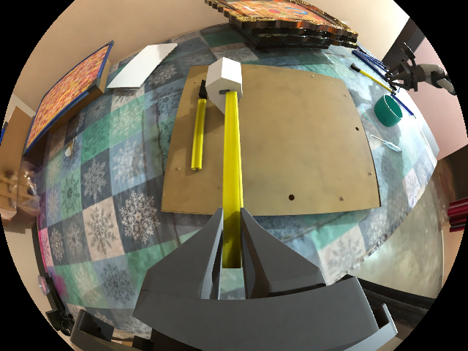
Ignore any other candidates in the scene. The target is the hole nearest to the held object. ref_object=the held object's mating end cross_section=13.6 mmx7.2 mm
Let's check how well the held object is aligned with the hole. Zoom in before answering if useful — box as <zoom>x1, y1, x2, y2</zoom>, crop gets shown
<zoom>180, 70, 280, 170</zoom>
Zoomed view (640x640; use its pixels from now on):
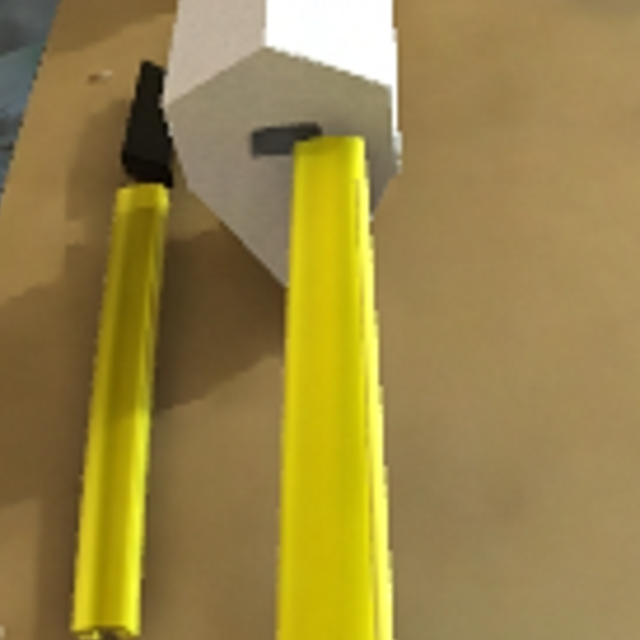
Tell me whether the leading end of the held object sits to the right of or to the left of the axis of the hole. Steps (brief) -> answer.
Leading end at (329,151), hole at (284,140)
Gap along the axis ≈ 2.6 mm
Pushed straight in, it lands at (329,141)
Its miss has a component of 45.2 px to the right
Scale that way ≈ 5.29 px/mm
Offset = 45.2 / 5.29 = 8.5 mm
Answer: Right
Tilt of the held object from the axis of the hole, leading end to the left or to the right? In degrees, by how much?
0°
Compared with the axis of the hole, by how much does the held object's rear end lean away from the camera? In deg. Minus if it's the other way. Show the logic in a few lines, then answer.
If it were straight, the held object would be seen about 45° from end-on
It's seen about 35° from end-on
Its rear end leans 45 - 35 = 10° nearer to the camera, so its leading end points further from the camera
Answer: -10
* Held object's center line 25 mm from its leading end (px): (329,233)
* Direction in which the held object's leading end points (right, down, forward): [-0.01, -0.90, 0.44]
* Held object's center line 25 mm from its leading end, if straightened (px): (327,249)
